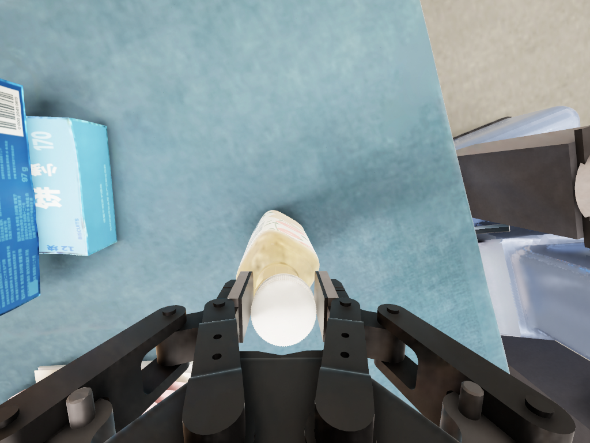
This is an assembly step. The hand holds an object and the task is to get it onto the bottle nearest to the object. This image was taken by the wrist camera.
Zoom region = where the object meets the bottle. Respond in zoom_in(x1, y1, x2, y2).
zoom_in(220, 230, 340, 350)
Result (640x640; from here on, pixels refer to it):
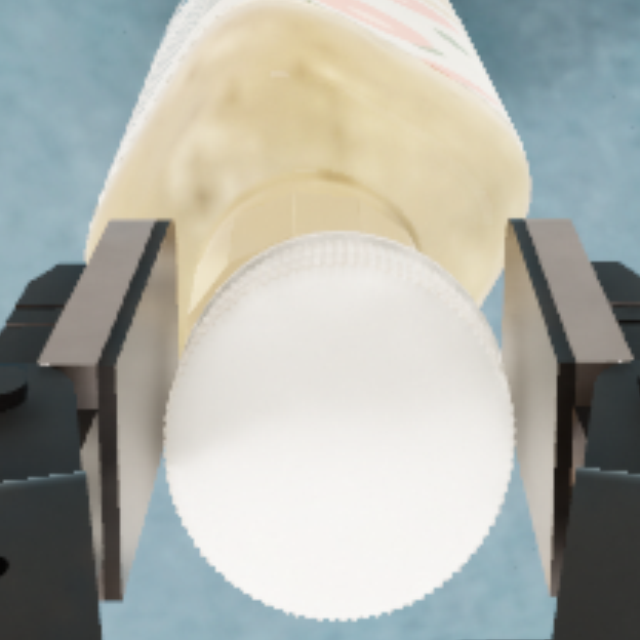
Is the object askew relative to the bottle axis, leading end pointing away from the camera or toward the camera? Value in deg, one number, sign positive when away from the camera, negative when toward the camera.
15
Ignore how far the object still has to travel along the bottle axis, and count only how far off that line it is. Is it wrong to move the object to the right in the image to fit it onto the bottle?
Yes
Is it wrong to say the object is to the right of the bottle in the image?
No
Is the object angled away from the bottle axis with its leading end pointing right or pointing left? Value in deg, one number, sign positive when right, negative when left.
1
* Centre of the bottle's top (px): (313, 359)
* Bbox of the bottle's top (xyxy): [181, 236, 442, 480]
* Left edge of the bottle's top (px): (179, 368)
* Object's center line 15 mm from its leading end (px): (340, 430)
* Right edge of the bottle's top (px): (445, 351)
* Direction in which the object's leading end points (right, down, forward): [-0.04, 0.09, 1.00]
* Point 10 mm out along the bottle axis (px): (314, 399)
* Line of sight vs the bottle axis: 26°
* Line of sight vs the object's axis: 13°
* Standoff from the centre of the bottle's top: 9.4 mm
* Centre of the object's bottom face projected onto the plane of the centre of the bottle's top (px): (338, 359)
